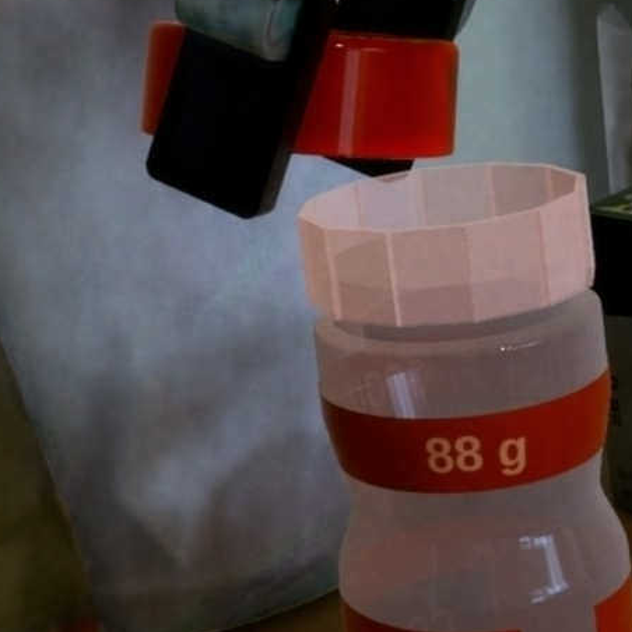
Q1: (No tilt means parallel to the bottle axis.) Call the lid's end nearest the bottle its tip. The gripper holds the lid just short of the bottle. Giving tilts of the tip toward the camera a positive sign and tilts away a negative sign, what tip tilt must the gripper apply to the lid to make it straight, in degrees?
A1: -6°

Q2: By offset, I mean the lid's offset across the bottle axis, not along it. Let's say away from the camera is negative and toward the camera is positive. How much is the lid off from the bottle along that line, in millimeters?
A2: -13.0 mm

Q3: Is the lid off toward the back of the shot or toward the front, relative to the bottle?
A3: Toward the back

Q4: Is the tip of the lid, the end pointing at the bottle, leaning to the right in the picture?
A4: No

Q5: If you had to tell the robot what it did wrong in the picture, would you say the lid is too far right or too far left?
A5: I'd say it's too far left.
